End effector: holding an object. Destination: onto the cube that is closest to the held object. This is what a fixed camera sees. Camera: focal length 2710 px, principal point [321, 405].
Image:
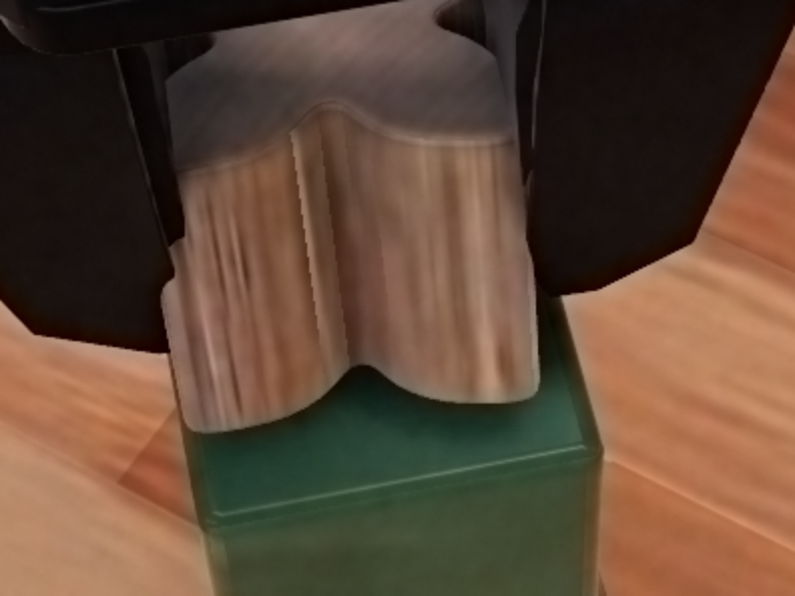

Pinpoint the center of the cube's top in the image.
[364, 320]
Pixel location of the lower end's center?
[356, 293]
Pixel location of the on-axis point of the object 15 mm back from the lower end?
[336, 136]
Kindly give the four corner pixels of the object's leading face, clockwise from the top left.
[180, 194], [513, 159], [548, 403], [185, 439]
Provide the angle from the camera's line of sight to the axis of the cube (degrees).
34.1
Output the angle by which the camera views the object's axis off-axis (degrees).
44.5
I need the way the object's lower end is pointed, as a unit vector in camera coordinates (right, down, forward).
[0.09, 0.67, 0.74]
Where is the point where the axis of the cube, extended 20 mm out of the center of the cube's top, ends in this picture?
[350, 149]
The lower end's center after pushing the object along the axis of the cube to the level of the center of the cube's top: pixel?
[358, 322]
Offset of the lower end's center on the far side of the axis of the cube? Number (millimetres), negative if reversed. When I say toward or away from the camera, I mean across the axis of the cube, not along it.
0
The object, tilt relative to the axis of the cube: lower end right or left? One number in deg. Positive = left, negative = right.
-1.2
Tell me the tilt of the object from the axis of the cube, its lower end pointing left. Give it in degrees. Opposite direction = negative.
-1.2
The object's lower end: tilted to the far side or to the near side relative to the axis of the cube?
near side
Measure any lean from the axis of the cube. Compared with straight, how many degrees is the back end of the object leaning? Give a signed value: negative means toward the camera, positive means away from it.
+9.8°
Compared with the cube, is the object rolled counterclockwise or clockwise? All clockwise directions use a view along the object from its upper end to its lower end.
clockwise
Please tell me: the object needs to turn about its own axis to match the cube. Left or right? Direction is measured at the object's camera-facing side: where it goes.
right
